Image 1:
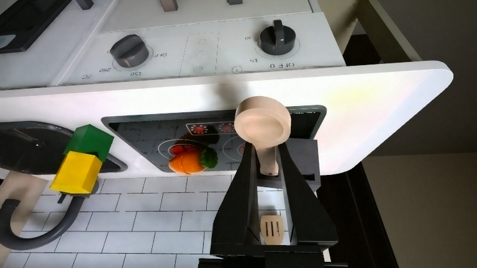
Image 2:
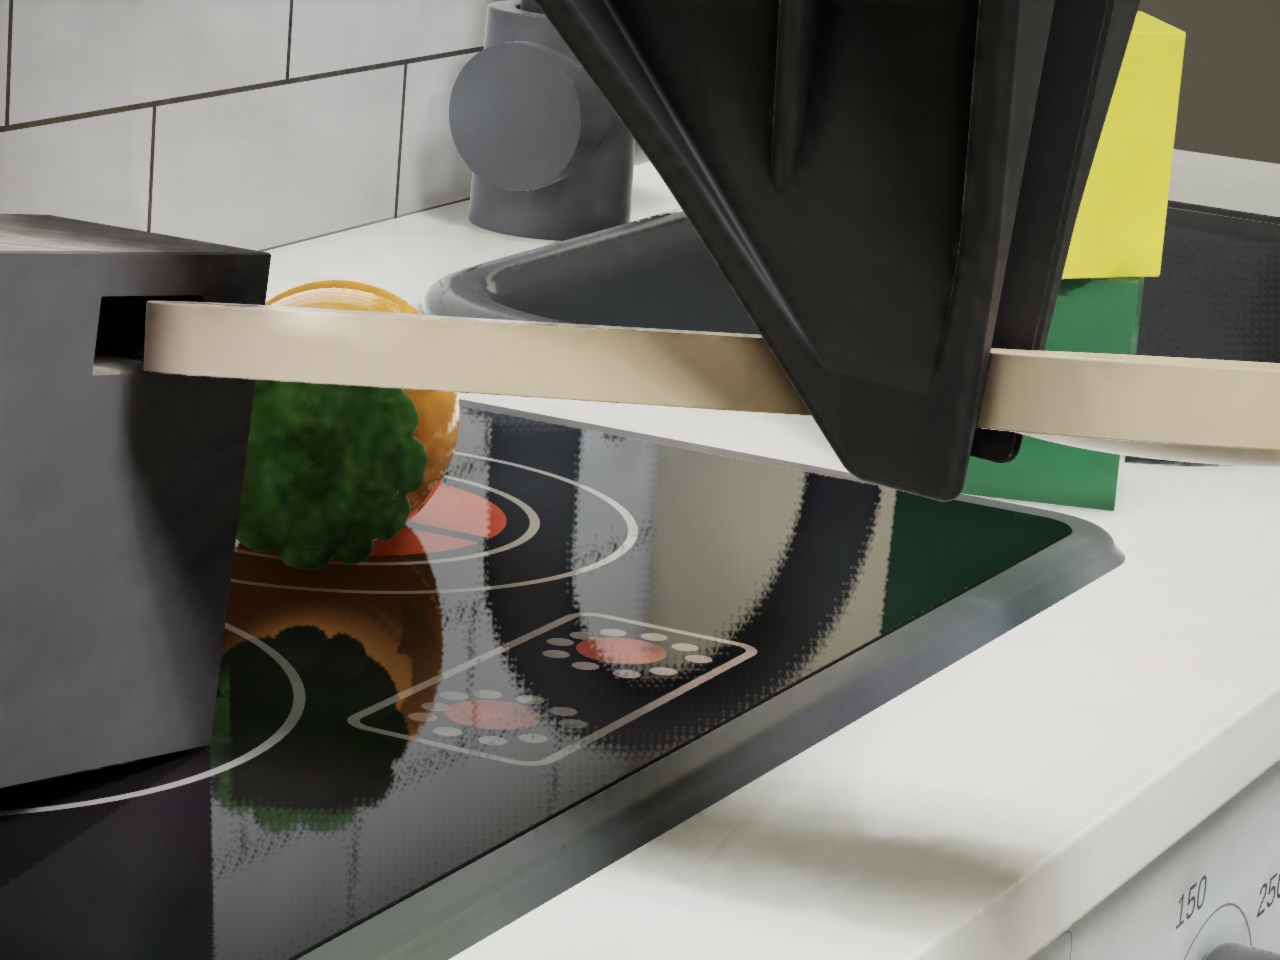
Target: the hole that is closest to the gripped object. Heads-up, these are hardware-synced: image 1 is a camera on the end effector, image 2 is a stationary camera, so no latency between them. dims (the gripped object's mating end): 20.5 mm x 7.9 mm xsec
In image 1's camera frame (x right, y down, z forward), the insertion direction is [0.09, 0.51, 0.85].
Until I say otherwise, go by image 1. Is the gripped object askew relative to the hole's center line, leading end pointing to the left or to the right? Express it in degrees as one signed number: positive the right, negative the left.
3.6
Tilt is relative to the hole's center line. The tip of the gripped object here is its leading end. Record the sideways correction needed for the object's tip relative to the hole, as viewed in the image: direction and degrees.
Left, 3.6°
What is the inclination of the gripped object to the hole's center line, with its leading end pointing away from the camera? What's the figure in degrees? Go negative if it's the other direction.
5.8
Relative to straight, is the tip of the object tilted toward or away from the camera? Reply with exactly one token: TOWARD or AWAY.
AWAY
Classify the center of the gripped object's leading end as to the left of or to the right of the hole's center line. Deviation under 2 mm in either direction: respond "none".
none
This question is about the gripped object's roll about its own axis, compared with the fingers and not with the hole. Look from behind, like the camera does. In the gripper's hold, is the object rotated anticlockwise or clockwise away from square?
It's rotated clockwise by 8.5 degrees.
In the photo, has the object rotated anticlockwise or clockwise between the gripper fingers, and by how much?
It has rotated 8.5° clockwise between the fingers.
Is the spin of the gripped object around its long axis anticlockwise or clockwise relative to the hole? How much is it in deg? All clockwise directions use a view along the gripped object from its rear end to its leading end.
1.1 degrees clockwise
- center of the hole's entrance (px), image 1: (269, 172)
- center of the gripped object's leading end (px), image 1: (269, 172)
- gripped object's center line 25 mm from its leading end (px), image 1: (269, 166)
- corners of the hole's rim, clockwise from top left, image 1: (261, 168), (278, 170), (278, 177), (260, 175)
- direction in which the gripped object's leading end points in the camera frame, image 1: [0.18, 0.43, 0.89]
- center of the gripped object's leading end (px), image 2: (155, 335)
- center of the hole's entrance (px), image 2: (149, 334)
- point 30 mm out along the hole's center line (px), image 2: (374, 376)
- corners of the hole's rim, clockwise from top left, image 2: (101, 296), (203, 295), (194, 371), (92, 375)
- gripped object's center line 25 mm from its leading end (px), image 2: (351, 347)
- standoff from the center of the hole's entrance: 0.9 mm
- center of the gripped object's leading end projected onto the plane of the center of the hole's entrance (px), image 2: (148, 333)
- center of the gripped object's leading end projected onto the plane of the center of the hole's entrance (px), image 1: (269, 172)
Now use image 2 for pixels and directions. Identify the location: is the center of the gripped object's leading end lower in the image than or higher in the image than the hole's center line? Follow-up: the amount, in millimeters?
0.1 mm higher
